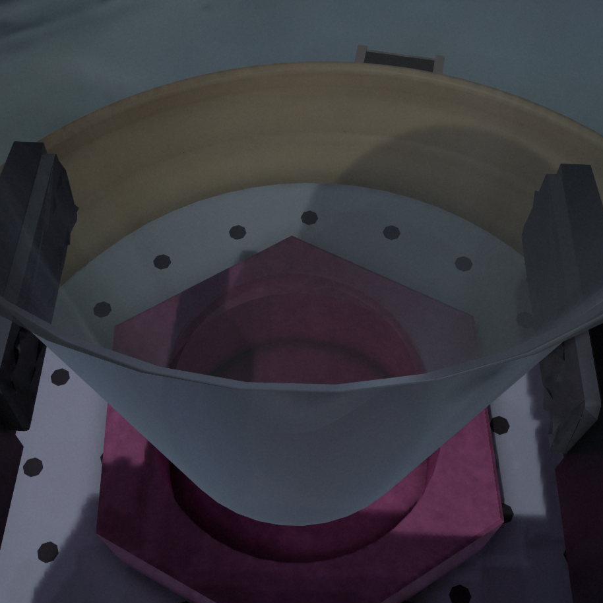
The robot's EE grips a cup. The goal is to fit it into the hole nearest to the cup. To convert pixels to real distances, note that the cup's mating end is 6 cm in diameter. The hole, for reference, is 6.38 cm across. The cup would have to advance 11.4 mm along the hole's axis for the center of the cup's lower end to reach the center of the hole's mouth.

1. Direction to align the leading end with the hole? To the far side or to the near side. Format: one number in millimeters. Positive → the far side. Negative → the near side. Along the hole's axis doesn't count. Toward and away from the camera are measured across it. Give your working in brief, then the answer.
Leading end at [296, 393], hole at [297, 416]
Gap along the axis ≈ 11.4 mm
Pushed straight in, it lands at [296, 414]
Its miss has a component of 2.5 px to the far side
Scale that way ≈ 4.19 px/mm
Offset = 2.5 / 4.19 = 0.6 mm
Final answer: -0.6

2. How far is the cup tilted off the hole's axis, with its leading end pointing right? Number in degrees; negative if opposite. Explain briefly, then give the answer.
Leading end at [296, 393]
50 mm back along its center line: [297, 283]
If it were straight, that would be at [292, 262]
The difference has a component of 3.8 px right
At about 6.5 px/mm, that's 3.8 / 6.5 = 0.6 mm
Its rear end leans asin(0.6 / 50) = 1° that way, so its leading end points left
Final answer: -1

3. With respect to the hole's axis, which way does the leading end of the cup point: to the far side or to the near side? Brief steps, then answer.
If it were straight, the cup would be seen about 24° from end-on
It's seen about 20° from end-on
Its rear end leans 24 - 20 = 4° to the near side, so its leading end points to the far side
Final answer: Far side

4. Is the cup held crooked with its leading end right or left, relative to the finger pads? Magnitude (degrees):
Right, 1°

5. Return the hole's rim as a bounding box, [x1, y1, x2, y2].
[153, 293, 441, 562]

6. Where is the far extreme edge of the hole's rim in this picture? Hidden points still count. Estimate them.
[293, 292]

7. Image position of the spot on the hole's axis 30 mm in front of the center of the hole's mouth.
[295, 356]

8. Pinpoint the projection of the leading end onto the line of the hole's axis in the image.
[296, 396]
